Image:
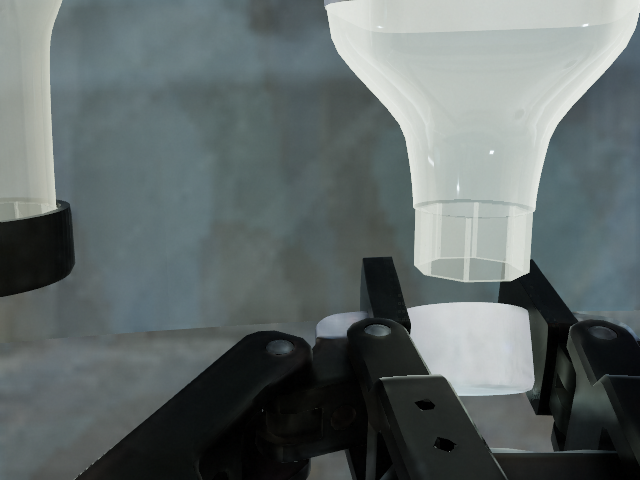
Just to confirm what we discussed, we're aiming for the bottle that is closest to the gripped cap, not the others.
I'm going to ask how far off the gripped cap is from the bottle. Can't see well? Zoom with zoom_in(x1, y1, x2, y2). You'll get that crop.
zoom_in(370, 210, 600, 440)
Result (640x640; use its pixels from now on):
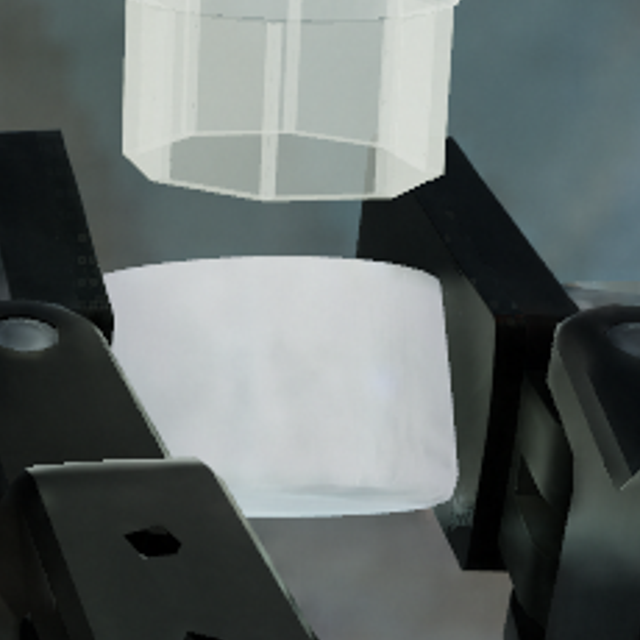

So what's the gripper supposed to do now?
Tilt the gripped cap's tail end 5.6° left and 27.8° to the far side, pivoting on its leading end. Move the gripped cap 1.9 mm right. Then push it straight on.
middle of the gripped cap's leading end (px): [249, 293]
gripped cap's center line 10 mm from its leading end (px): [255, 416]
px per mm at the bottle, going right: 12.8
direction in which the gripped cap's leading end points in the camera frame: [0.01, -0.96, 0.29]
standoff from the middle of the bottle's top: 11.3 mm
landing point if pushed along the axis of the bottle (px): [255, 160]
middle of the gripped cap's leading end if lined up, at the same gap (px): [272, 297]
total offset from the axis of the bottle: 2.0 mm
